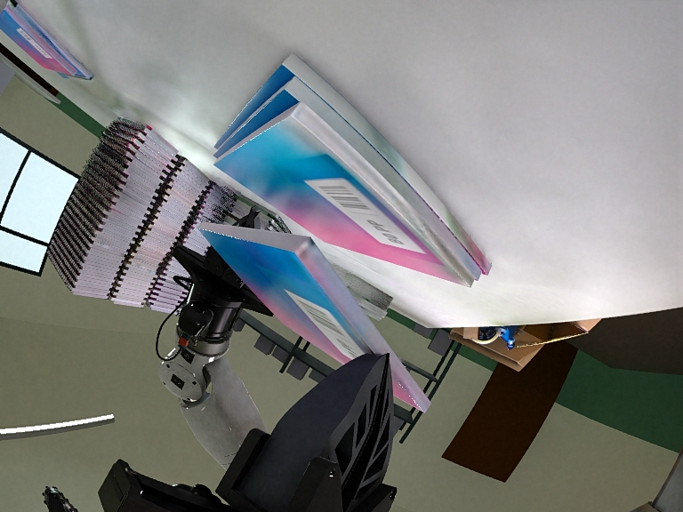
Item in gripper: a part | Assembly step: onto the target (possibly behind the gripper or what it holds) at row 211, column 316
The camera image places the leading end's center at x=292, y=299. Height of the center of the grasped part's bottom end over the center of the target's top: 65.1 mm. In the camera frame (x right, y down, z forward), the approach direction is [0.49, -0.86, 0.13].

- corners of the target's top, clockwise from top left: x=212, y=164, x=290, y=114, x=471, y=288, x=324, y=242
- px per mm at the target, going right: 1.3
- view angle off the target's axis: 78°
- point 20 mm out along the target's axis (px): x=302, y=234
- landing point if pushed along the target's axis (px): x=337, y=223
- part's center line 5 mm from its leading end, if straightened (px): x=289, y=305
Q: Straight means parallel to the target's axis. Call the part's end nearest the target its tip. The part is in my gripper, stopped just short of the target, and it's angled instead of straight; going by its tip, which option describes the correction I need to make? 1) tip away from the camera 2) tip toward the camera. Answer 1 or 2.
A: 2
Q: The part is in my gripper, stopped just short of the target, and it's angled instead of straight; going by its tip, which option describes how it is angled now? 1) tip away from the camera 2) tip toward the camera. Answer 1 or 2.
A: 1
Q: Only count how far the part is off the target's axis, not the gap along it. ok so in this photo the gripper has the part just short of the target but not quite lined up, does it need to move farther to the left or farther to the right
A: farther to the left
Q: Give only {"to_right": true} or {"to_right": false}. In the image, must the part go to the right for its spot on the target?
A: {"to_right": false}
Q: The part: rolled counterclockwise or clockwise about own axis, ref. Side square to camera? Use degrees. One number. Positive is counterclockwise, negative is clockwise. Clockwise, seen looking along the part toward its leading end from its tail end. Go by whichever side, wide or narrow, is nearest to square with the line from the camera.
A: -31
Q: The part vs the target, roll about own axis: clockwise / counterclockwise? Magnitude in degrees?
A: 1° clockwise
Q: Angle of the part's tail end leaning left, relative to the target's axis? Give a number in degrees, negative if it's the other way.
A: 14
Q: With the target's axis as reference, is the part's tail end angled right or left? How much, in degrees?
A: 14° left
